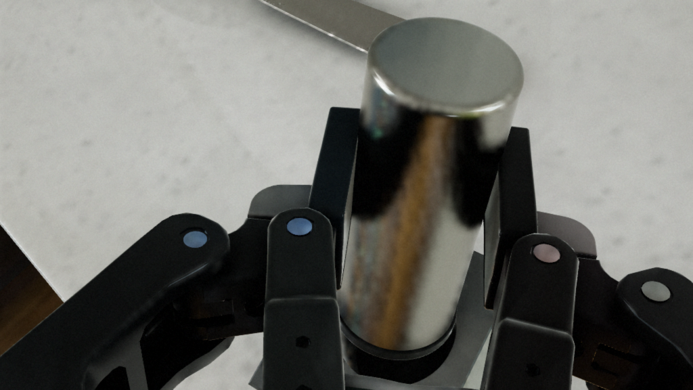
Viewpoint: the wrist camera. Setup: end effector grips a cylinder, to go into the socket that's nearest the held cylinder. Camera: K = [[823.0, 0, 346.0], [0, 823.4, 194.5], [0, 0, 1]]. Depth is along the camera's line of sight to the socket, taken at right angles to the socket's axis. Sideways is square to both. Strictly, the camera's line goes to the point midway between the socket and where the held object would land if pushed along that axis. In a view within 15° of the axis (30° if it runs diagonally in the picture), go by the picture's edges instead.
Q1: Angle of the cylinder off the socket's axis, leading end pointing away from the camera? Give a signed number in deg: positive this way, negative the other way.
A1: -15
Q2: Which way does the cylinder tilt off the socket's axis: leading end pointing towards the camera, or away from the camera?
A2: Towards
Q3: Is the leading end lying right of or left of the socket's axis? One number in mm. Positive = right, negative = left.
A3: 1
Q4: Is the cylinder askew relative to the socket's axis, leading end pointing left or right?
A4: Left
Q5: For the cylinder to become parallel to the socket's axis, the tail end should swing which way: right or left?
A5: Left
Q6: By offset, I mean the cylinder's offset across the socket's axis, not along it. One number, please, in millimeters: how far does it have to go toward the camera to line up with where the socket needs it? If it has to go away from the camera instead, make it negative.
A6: +2 mm
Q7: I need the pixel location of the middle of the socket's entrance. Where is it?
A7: (394, 324)
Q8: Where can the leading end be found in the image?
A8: (393, 308)
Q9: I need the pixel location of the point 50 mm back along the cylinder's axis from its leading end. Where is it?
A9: (422, 174)
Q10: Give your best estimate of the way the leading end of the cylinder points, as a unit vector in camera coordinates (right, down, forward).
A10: [-0.09, 0.70, 0.71]
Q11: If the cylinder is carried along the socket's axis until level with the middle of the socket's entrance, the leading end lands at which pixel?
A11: (397, 315)
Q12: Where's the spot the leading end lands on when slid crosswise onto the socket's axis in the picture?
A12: (391, 317)
